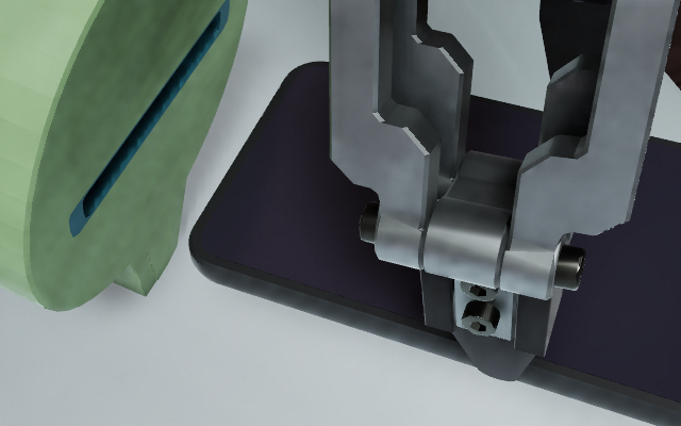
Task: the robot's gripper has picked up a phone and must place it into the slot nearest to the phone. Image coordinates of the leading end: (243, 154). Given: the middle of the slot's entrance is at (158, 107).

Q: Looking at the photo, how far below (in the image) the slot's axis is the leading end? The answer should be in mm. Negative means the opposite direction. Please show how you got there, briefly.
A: Leading end at (243, 154), slot at (158, 107)
Gap along the axis ≈ 25.2 mm
Pushed straight in, it lands at (152, 115)
Its miss has a component of 9.7 px toward the bottom of the picture
Scale that way ≈ 3.95 px/mm
Offset = 9.7 / 3.95 = 2.5 mm
Answer: 2.5

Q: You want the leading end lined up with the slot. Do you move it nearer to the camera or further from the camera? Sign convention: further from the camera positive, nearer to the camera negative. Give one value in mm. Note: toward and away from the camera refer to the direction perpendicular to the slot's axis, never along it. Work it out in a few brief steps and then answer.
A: Leading end at (243, 154), slot at (158, 107)
Gap along the axis ≈ 25.2 mm
Pushed straight in, it lands at (152, 115)
Its miss has a component of 2.1 px nearer to the camera
Scale that way ≈ 1.28 px/mm
Offset = 2.1 / 1.28 = 1.6 mm
Answer: 1.6

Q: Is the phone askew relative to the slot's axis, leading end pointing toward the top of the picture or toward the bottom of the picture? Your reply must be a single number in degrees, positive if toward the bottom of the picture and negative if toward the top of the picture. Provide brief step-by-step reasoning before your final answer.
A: Leading end at (243, 154)
50 mm back along its center line: (434, 206)
If it were straight, that would be at (427, 234)
The difference has a component of 27.6 px toward the top of the picture
At about 4.18 px/mm, that's 27.6 / 4.18 = 6.6 mm
Its tail end leans asin(6.6 / 50) = 8° that way, so its leading end points toward the bottom of the picture
Answer: 8

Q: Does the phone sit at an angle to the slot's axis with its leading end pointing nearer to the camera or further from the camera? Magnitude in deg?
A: 12 deg further

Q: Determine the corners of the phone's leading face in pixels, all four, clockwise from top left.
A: (291, 62), (294, 83), (188, 260), (180, 241)

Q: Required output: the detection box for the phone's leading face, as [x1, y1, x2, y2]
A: [180, 62, 294, 260]

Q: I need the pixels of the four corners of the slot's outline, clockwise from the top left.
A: (221, 8), (219, 32), (85, 222), (81, 201)

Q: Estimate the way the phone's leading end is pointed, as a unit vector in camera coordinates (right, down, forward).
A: [-0.92, -0.26, 0.28]

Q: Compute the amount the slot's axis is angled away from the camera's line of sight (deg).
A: 72
